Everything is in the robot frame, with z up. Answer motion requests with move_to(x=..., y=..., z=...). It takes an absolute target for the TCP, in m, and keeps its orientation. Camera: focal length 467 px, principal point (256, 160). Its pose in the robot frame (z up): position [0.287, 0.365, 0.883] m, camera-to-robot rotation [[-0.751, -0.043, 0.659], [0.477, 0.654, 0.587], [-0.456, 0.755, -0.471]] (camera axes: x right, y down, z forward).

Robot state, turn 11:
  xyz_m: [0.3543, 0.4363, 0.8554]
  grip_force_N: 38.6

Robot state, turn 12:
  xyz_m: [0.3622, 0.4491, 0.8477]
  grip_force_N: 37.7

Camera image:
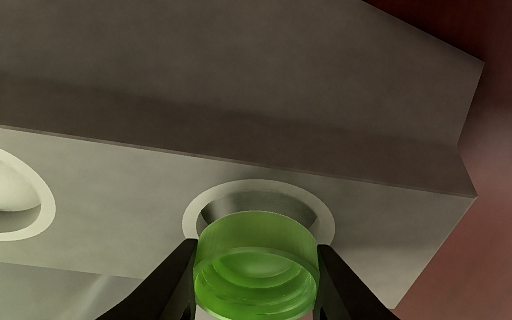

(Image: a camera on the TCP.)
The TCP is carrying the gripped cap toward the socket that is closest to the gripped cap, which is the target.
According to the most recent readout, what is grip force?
37.7 N
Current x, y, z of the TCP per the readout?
[0.3622, 0.4491, 0.8477]
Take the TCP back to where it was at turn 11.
move_to(x=0.3543, y=0.4363, z=0.8554)
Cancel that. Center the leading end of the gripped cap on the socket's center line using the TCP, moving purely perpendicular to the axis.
move_to(x=0.3613, y=0.4477, z=0.8472)
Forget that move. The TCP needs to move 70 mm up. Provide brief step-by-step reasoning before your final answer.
Now at [0.3622, 0.4491, 0.8477]
Move by [0.0000, 0.0000, 0.0700]
x: 0.3622 + 0.0000 = 0.3622
y: 0.4491 + 0.0000 = 0.4491
z: 0.8477 + 0.0700 = 0.9177
Answer: move_to(x=0.3622, y=0.4491, z=0.9177)
